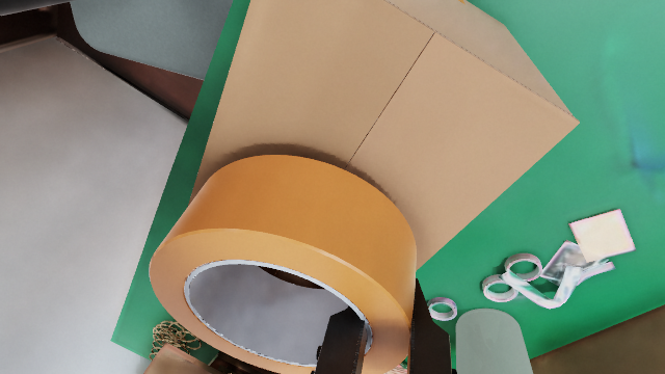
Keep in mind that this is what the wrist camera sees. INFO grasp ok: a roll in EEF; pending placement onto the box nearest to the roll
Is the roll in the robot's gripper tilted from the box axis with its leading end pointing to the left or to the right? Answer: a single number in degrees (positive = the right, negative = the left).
-2
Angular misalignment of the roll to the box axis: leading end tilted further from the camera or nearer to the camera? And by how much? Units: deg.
nearer, 5°
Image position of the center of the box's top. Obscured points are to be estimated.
[303, 230]
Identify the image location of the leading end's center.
[303, 244]
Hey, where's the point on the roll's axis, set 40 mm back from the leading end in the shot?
[277, 316]
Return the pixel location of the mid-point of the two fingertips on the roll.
[393, 276]
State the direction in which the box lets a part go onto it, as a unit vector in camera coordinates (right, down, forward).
[0.21, -0.58, 0.79]
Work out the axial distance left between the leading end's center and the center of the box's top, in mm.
8.4 mm
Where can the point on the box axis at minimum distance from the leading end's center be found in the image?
[299, 242]
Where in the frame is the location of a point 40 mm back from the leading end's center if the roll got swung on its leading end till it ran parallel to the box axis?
[276, 312]
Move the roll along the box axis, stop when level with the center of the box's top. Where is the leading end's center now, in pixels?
[307, 233]
